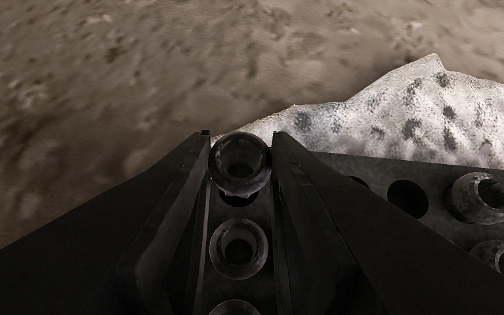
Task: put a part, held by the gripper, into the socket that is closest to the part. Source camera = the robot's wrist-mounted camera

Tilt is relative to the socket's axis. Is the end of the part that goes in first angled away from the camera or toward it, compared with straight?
away
